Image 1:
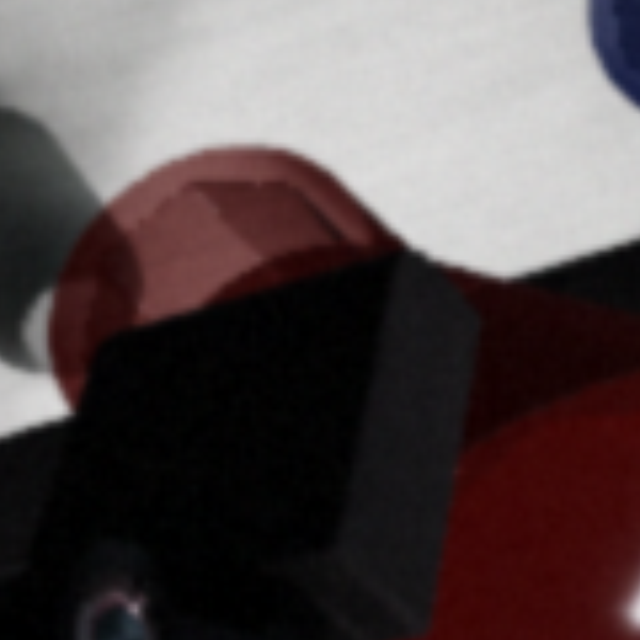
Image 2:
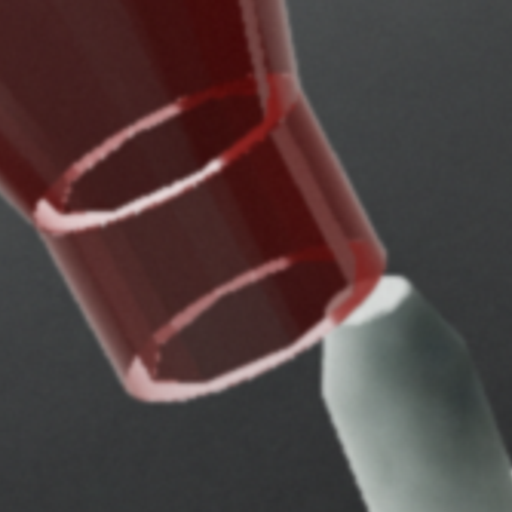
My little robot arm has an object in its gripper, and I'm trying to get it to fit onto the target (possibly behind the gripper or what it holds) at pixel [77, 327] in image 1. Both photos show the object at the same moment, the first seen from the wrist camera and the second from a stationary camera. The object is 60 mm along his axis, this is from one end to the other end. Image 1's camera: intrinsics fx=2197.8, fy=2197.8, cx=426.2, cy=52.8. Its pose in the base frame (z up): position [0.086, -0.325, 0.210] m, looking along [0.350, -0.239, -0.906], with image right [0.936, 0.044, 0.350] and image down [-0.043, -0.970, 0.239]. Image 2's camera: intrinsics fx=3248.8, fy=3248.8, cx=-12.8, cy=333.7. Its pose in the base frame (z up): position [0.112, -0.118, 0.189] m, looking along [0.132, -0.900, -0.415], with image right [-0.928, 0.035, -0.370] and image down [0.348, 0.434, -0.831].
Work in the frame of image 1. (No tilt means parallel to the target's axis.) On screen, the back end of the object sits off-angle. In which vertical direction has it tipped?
Down
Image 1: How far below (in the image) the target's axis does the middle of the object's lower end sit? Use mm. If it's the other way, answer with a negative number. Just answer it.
-1.2
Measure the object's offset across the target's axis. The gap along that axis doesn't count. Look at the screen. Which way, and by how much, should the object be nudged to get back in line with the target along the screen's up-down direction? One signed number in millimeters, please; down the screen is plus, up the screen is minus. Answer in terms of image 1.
+1.2 mm
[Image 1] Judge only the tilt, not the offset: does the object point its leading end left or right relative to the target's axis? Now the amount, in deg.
left, 6°
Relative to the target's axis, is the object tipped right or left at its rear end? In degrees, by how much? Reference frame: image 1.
right, 6°
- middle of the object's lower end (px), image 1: (217,306)
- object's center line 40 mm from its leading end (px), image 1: (455,590)
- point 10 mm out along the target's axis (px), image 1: (106,376)
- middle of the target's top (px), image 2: (366,297)
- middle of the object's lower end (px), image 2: (255,321)
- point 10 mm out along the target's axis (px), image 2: (330,205)
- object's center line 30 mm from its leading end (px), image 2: (104,39)
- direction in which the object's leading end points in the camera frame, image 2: [0.47, 0.83, 0.30]
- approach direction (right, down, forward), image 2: [0.37, 0.83, 0.42]
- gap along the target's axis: 2.5 mm
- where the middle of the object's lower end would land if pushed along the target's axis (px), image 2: (264,344)
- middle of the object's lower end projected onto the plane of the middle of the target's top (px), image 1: (208,294)
